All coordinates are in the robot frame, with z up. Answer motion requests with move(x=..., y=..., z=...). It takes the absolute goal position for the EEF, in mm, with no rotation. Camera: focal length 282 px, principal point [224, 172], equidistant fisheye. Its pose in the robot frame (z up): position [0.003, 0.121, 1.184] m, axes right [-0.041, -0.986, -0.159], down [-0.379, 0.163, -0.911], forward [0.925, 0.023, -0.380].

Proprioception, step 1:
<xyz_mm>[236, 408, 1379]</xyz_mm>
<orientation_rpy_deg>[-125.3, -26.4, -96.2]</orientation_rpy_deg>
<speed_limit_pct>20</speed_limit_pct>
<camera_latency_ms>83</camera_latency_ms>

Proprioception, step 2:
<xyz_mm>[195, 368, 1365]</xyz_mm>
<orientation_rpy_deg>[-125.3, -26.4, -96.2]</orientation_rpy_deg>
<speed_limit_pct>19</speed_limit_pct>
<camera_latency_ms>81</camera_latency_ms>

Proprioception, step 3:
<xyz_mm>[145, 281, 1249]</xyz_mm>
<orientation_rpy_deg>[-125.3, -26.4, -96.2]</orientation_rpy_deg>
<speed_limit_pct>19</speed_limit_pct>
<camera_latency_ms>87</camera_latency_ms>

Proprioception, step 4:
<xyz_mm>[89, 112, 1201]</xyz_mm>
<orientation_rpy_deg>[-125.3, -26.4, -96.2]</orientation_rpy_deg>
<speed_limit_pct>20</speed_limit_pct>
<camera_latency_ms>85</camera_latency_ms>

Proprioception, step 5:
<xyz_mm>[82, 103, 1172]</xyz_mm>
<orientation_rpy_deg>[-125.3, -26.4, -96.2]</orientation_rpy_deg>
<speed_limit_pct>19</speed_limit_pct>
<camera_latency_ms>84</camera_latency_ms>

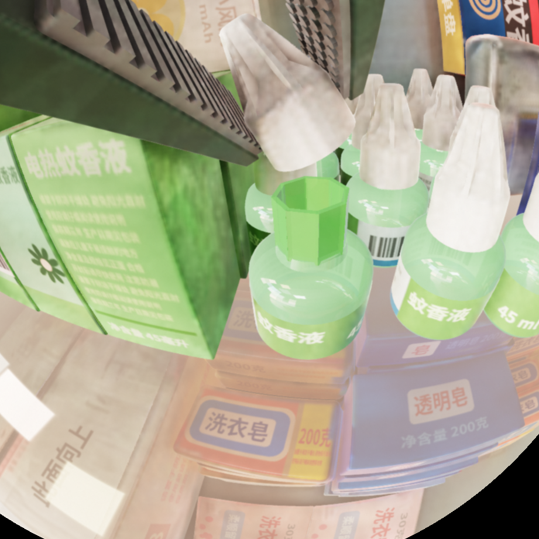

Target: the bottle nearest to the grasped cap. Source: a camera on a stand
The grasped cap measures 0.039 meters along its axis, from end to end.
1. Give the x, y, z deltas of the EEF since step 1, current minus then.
[-154, -305, -207]
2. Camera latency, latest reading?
84 ms
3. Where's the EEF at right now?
[82, 103, 1172]
